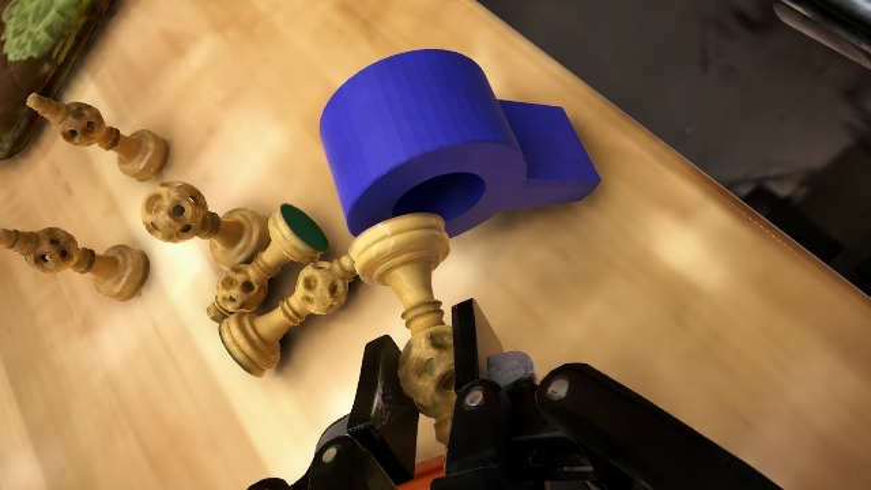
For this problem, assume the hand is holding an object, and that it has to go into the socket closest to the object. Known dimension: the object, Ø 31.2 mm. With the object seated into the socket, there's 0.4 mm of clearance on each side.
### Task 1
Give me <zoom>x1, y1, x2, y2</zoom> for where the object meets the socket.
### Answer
<zoom>240, 120, 550, 430</zoom>
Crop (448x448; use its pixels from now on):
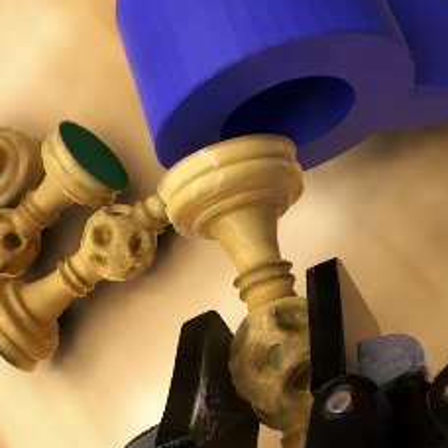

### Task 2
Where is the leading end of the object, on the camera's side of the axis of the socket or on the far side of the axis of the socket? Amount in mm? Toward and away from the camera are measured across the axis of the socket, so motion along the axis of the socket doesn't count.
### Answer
Camera's side, 3.7 mm

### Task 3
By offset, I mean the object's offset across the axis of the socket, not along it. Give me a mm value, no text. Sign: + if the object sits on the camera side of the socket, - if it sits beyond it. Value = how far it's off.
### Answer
3.7

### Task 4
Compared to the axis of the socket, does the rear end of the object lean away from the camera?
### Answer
Yes

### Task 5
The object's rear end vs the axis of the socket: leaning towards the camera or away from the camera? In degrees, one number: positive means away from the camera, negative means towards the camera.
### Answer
4
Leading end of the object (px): (227, 170)
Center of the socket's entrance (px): (288, 118)
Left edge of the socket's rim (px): (221, 142)
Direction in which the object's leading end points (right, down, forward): [-0.32, -0.88, 0.35]
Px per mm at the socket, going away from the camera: 2.1
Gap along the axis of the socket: 8.8 mm
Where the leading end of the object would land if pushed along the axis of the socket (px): (215, 136)
